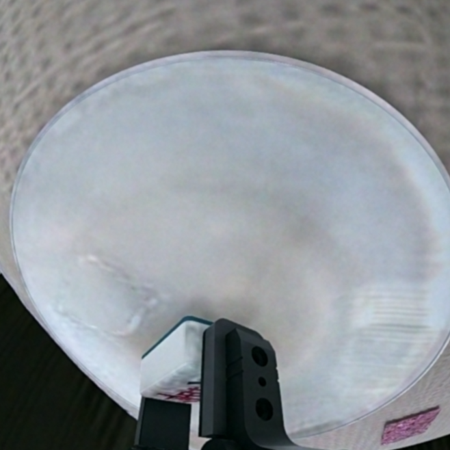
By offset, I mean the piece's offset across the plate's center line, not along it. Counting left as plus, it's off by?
1 mm
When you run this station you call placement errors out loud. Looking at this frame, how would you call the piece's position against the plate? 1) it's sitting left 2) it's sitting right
1
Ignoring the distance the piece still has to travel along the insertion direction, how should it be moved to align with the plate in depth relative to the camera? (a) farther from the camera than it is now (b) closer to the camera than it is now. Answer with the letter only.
b
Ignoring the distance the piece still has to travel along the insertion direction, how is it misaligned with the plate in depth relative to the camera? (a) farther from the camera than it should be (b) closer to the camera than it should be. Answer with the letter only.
a
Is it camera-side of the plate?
No.
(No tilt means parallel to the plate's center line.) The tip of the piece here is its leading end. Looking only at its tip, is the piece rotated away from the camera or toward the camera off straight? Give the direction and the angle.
Toward the camera, 6°
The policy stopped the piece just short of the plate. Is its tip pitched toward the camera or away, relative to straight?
Its tip is pitched toward the camera.
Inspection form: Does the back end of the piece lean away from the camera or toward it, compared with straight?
The back end leans 6° away from the camera.
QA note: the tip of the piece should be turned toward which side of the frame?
Right
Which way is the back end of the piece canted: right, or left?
It's canted right.
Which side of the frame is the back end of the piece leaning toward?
Right
